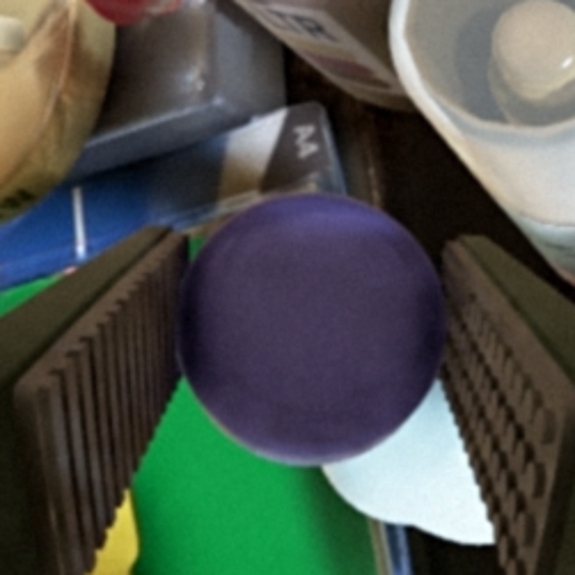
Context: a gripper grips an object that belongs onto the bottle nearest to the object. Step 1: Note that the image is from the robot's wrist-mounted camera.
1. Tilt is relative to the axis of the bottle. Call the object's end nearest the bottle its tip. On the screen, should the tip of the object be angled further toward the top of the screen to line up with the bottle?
Yes
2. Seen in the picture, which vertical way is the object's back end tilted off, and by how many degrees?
Up, 11.5°
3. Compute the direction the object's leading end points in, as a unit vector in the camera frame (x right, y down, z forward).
[-0.04, 0.18, 0.98]
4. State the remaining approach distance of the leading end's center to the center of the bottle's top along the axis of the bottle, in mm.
20.6 mm
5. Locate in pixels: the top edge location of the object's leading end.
(305, 224)
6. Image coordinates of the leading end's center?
(309, 340)
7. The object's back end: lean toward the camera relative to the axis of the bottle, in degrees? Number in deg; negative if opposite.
26.0
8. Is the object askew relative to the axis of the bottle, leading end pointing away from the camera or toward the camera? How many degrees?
Away, 26.0°
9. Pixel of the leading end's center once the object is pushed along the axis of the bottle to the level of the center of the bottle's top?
(354, 344)
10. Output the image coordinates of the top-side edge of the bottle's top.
(399, 323)
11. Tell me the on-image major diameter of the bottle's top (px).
201 px
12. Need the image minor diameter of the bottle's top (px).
189 px
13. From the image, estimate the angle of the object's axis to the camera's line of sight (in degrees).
15.1°
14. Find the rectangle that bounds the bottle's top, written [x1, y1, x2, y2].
[312, 324, 501, 523]
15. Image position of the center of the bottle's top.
(403, 424)
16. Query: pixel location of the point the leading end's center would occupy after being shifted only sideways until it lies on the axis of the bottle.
(364, 432)
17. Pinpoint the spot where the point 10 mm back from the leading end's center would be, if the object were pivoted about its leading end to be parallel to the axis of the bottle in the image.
(282, 337)
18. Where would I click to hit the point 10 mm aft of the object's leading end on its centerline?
(310, 323)
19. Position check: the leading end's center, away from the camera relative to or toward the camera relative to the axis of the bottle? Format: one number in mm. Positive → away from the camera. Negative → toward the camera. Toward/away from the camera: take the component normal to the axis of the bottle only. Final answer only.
9.2
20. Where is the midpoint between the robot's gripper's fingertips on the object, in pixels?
(312, 300)
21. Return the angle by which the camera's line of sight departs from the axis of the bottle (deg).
18.0°
